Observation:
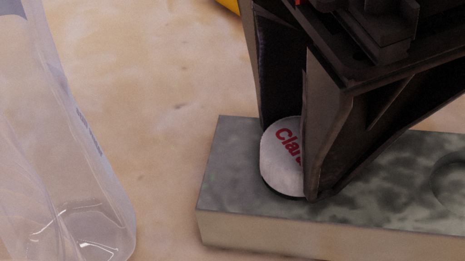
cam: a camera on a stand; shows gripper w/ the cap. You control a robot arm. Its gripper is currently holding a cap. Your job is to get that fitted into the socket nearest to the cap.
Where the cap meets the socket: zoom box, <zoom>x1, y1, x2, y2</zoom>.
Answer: <zoom>230, 90, 370, 230</zoom>
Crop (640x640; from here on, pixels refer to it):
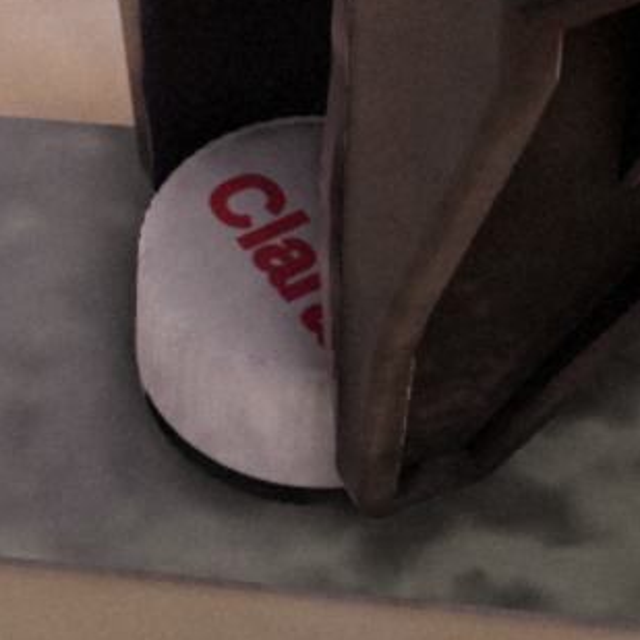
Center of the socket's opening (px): [320, 353]
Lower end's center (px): [315, 342]
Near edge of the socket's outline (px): [325, 506]
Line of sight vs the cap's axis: 39.2°
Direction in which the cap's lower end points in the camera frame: [0.03, 0.67, 0.74]
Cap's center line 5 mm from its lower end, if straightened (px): [314, 306]
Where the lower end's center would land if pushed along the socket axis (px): [316, 354]
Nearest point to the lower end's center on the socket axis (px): [320, 341]
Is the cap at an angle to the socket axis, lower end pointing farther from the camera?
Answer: No
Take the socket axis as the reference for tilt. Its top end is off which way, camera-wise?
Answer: Away from the camera.
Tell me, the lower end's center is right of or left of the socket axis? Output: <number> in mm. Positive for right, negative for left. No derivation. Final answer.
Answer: -0.4
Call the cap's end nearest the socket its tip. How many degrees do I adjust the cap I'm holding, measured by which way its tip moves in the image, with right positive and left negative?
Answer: 3.7°
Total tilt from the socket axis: 4.4°
